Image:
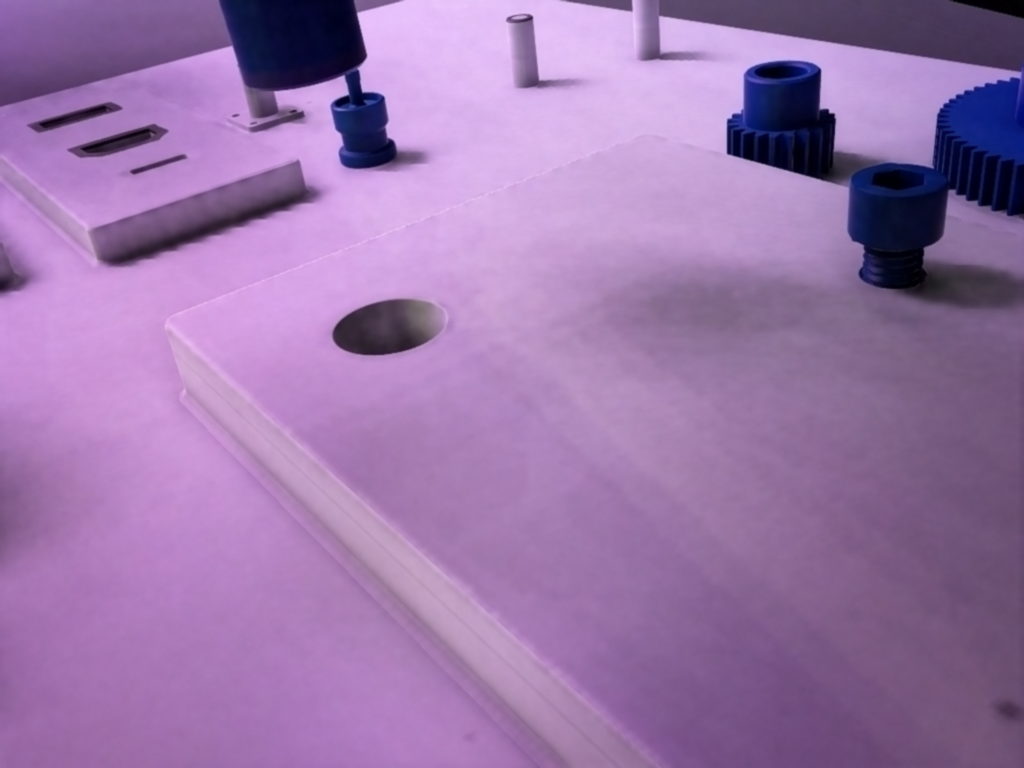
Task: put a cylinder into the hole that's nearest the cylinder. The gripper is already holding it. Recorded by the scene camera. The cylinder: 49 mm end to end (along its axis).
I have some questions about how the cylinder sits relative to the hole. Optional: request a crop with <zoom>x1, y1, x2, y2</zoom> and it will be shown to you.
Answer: <zoom>70, 10, 690, 630</zoom>
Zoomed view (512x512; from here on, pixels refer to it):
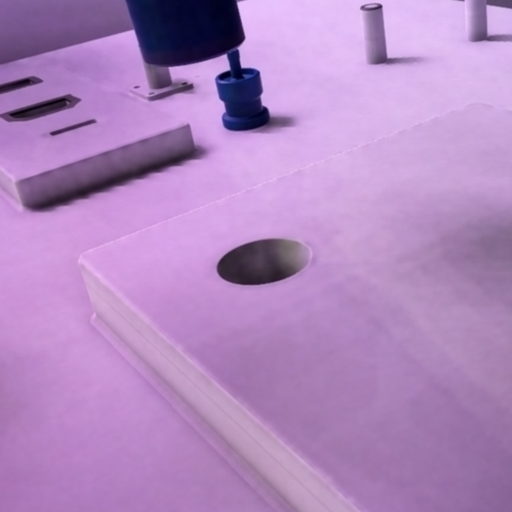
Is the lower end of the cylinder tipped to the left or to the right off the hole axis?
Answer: Right
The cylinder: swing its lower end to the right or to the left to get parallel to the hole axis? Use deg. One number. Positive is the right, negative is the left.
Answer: -3
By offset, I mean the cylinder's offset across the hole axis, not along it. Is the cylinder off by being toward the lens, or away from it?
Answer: Toward the lens, 1.4 mm.
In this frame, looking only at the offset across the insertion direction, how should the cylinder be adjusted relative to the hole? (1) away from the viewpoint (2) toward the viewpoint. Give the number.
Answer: 1
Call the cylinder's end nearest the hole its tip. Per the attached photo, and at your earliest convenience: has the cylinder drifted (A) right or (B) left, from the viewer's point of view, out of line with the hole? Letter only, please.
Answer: B
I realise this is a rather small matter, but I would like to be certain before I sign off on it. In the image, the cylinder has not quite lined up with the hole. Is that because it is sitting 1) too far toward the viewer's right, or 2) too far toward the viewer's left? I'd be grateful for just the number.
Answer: 2
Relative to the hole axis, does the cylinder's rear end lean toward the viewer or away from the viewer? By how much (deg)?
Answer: Away, 1°
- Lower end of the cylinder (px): (195,51)
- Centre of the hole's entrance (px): (264,260)
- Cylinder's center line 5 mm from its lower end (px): (186,18)
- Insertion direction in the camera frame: [0.11, 0.84, 0.53]
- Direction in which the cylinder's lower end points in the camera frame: [0.17, 0.84, 0.52]
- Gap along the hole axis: 38.2 mm
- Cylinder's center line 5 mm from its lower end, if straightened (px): (188,17)
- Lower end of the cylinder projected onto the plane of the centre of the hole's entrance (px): (242,268)
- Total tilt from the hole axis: 3°
